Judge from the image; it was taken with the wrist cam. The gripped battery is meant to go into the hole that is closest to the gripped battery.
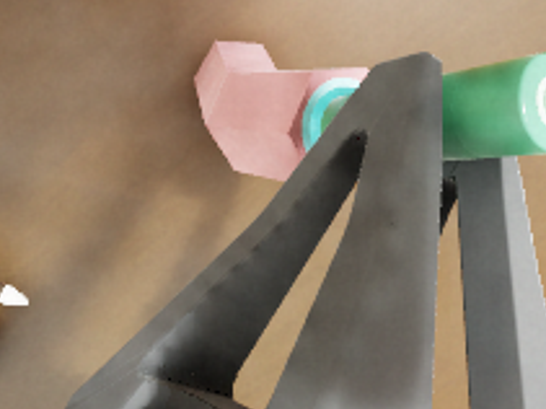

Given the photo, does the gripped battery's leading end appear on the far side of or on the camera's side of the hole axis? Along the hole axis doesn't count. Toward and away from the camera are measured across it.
camera's side
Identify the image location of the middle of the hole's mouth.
(344, 127)
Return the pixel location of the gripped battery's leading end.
(348, 131)
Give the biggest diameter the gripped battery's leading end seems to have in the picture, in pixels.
72
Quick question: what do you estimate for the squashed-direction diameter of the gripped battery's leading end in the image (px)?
58
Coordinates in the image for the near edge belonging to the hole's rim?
(309, 124)
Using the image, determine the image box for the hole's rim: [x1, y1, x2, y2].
[309, 86, 376, 168]
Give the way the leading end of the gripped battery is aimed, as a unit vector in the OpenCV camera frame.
[-0.57, 0.05, 0.82]
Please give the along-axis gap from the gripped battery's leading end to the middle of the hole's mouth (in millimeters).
5.1
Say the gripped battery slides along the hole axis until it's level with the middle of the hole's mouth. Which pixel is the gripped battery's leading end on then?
(333, 129)
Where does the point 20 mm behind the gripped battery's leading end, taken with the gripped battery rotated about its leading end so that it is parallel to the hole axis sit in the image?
(416, 137)
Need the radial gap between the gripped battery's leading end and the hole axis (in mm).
2.6
